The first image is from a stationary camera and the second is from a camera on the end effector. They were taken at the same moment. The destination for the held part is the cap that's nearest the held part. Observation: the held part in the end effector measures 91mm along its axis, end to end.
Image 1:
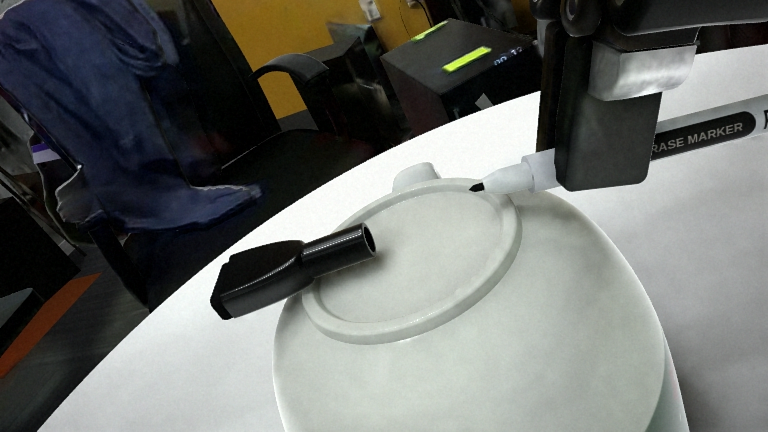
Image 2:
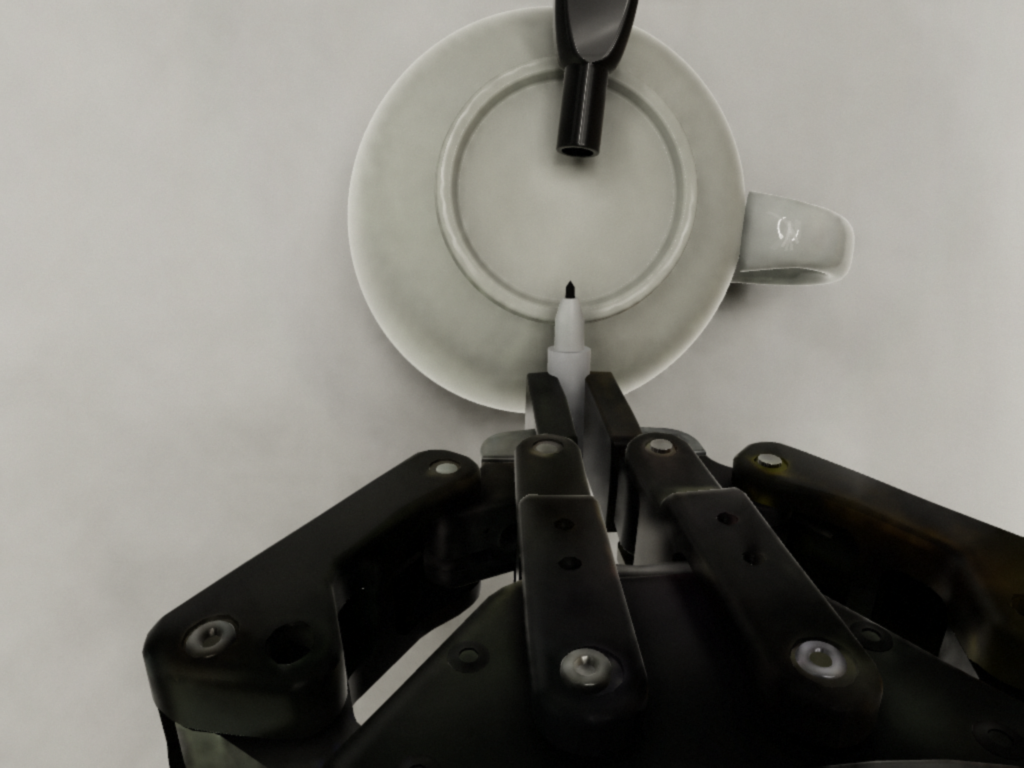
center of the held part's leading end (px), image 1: (468, 190)
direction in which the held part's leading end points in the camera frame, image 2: [0.00, -0.97, -0.26]
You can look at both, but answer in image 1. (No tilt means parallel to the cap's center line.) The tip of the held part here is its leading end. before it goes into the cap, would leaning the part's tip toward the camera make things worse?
yes
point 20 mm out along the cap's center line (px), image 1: (438, 214)
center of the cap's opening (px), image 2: (577, 152)
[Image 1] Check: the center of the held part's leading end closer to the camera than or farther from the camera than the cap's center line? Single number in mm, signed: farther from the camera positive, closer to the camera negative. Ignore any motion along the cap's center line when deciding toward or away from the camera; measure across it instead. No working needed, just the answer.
-0.5
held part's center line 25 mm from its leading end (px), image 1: (561, 166)
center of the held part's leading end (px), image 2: (570, 280)
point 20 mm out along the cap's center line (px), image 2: (567, 239)
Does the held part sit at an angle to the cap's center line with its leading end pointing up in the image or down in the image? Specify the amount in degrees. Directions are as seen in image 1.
6 degrees up
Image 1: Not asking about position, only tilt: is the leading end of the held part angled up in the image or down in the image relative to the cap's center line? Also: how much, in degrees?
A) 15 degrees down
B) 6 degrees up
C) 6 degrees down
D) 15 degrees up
B
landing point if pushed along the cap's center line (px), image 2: (585, 149)
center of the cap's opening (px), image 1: (369, 239)
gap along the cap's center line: 29.7 mm
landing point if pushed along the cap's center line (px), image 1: (364, 227)
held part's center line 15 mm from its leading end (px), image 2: (569, 344)
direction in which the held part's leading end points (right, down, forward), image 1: [-0.97, 0.25, 0.00]
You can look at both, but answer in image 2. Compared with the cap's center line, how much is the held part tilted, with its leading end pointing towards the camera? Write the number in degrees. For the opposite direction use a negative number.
12
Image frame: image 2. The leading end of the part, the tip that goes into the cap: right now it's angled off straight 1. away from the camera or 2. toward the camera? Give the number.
2
